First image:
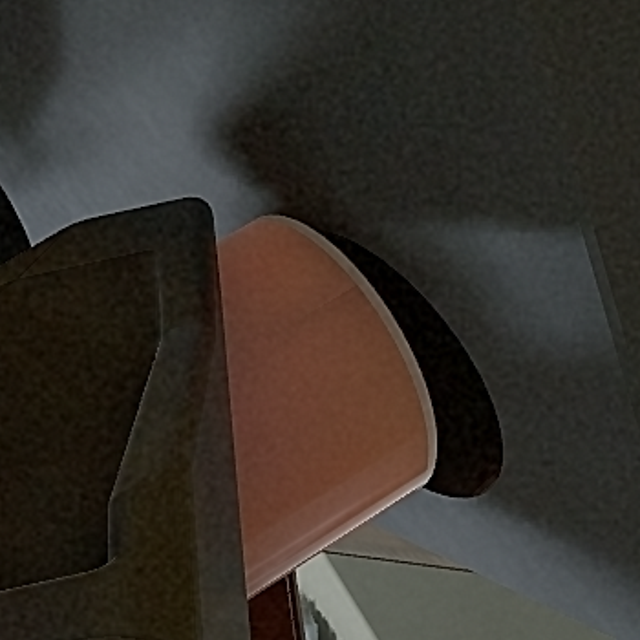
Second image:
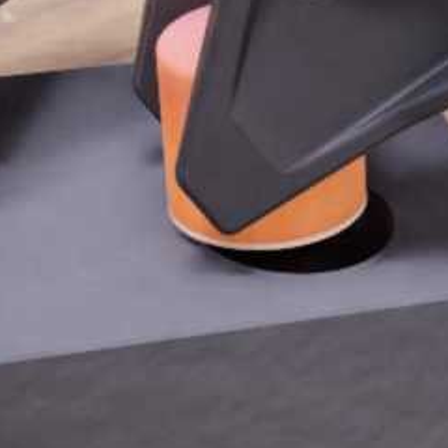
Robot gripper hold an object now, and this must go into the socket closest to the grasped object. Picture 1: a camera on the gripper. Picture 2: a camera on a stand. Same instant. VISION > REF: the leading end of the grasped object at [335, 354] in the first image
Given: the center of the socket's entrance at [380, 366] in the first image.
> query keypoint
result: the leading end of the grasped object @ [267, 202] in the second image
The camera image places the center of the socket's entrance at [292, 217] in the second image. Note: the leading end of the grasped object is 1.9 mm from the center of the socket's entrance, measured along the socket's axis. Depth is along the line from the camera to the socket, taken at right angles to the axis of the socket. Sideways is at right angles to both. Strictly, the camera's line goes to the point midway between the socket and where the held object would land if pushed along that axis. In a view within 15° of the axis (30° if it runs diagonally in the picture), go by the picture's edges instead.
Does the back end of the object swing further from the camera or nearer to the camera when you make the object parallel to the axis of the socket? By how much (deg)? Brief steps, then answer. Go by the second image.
Leading end at [267, 202]
10 mm back along its center line: [263, 137]
If it were straight, that would be at [271, 139]
The difference has a component of 2.0 px further from the camera
At about 3.7 px/mm, that's 2.0 / 3.7 = 0.5 mm
Its back end leans asin(0.5 / 10) = 3° that way, so its leading end points nearer to the camera
=> nearer, 3 degrees

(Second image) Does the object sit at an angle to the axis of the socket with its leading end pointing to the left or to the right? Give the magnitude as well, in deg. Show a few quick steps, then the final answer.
Leading end at [267, 202]
10 mm back along its center line: [263, 137]
If it were straight, that would be at [271, 139]
The difference has a component of 8.1 px to the left
At about 7.38 px/mm, that's 8.1 / 7.38 = 1.1 mm
Its back end leans asin(1.1 / 10) = 6° that way, so its leading end points to the right
=> right, 6 degrees

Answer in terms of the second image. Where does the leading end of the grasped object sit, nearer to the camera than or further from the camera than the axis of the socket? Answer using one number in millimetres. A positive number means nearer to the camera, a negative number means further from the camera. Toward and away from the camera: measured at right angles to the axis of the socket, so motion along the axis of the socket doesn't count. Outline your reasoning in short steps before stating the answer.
The second image: leading end at [267, 202], socket at [292, 217]
The first image: leading end at [335, 354], socket at [380, 366]
Let g be the gap along the axis, d the offset away from the second image's camera, and s the offset to the right in the second image
s ≈ -3.5 mm
In the second image it looks 1.8 mm out along the axis: 0.85 g + 0.53 d = 1.8
In the first image it looks 2.4 mm out along the axis: 0.9 g - 0.38 d - 0.23 s = 2.4
Solving: g = 1.9 mm, d = 0.3 mm
=> -0.3
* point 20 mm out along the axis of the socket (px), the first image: [211, 505]
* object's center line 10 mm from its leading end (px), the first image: [244, 410]
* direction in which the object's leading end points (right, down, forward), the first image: [0.76, -0.45, 0.47]
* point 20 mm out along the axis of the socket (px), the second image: [300, 90]
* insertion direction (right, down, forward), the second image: [-0.08, 0.82, 0.56]
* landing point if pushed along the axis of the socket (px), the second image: [267, 214]
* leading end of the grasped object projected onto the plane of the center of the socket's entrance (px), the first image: [351, 342]

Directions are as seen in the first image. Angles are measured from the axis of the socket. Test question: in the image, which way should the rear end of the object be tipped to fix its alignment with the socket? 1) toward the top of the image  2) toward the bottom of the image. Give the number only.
2

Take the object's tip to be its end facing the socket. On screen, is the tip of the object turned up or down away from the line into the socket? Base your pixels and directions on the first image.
down

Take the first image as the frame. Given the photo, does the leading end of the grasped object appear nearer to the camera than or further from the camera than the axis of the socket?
further

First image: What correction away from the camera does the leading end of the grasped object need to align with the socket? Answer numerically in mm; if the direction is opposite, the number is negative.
-1.5
